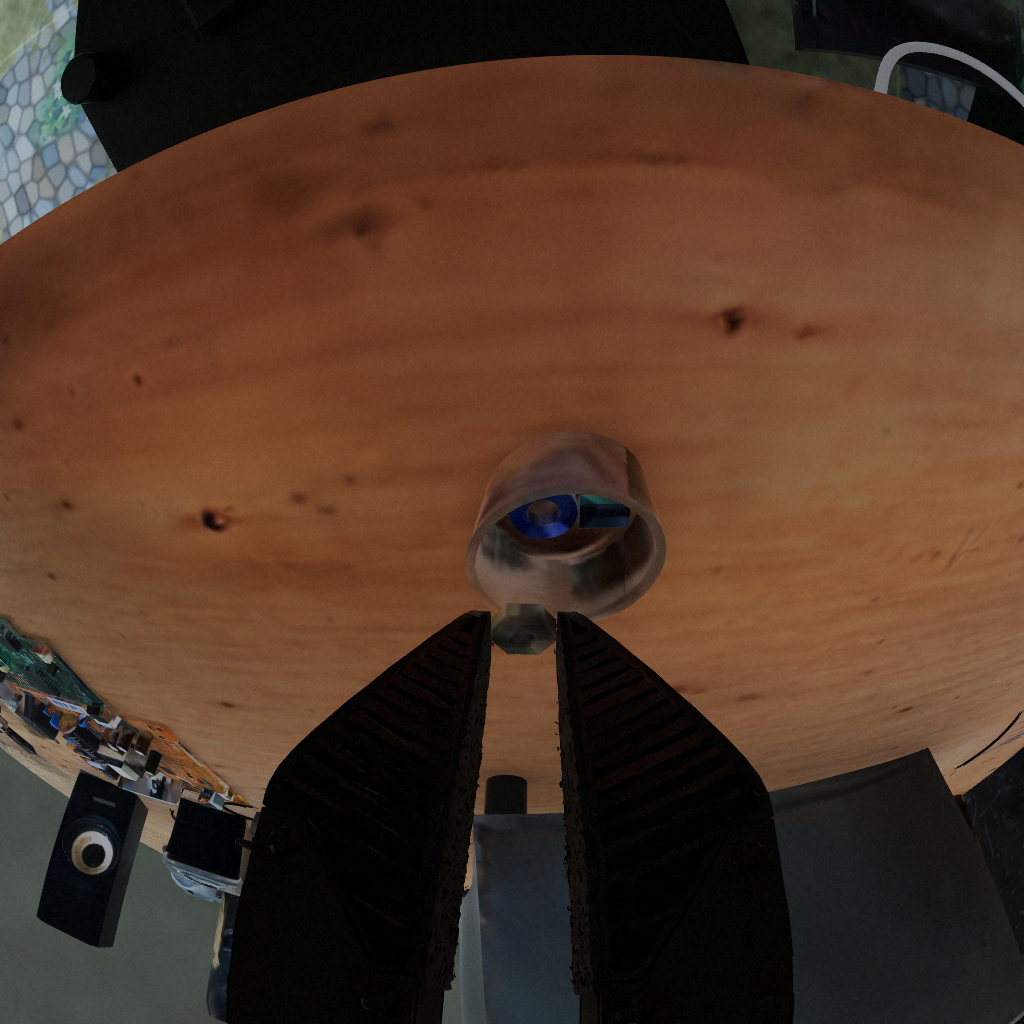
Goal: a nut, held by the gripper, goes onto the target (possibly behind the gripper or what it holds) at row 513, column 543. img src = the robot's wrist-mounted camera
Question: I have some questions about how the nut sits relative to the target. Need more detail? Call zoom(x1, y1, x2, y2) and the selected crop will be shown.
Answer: zoom(420, 430, 660, 670)
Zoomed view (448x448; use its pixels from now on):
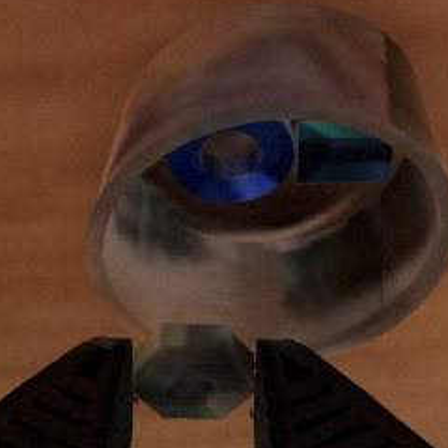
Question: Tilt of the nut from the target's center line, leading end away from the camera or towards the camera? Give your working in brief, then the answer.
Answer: Leading end at [193, 353]
10 mm back along its center line: [191, 434]
If it were straight, that would be at [193, 429]
The difference has a component of 4.6 px away from the camera
At about 5.37 px/mm, that's 4.6 / 5.37 = 0.9 mm
Its tail end leans asin(0.9 / 10) = 5° that way, so its leading end points towards the camera
=> towards
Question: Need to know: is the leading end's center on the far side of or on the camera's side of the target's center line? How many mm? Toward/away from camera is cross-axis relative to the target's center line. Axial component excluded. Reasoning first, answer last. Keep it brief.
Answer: Leading end at [193, 353], target at [230, 156]
Gap along the axis ≈ 26.7 mm
Pushed straight on, it lands at [194, 188]
Its miss has a component of 31.5 px away from the camera
Scale that way ≈ 5.98 px/mm
Offset = 31.5 / 5.98 = 5.3 mm
=> far side, 5.3 mm
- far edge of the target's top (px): [230, 203]
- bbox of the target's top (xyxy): [166, 105, 294, 202]
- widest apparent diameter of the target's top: 128 px
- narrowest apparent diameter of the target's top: 97 px
